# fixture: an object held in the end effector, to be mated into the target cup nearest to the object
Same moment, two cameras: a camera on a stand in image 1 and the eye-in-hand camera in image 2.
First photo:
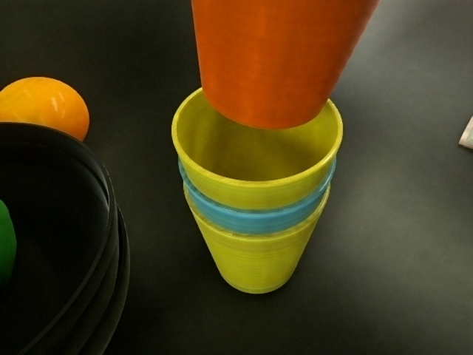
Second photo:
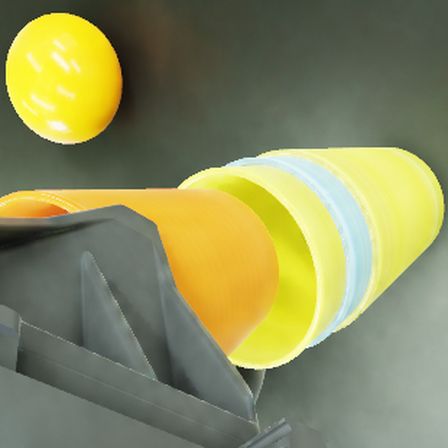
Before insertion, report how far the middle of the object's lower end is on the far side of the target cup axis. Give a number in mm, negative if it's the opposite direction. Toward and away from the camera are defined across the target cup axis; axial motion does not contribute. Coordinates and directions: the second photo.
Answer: -4.2
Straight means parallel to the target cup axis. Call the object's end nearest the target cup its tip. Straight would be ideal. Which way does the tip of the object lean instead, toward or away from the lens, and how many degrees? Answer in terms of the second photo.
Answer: Away from the lens, 8°
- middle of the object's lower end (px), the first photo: (263, 91)
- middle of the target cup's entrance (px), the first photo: (256, 121)
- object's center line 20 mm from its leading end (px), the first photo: (270, 50)
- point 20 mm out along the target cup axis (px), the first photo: (256, 84)
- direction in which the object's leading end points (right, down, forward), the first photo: [-0.10, 0.68, 0.73]
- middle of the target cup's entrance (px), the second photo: (232, 271)
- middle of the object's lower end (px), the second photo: (213, 263)
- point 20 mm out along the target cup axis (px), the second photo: (197, 286)
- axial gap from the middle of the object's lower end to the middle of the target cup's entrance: 12.2 mm
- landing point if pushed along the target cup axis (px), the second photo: (234, 254)
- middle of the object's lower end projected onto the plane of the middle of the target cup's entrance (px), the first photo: (262, 113)
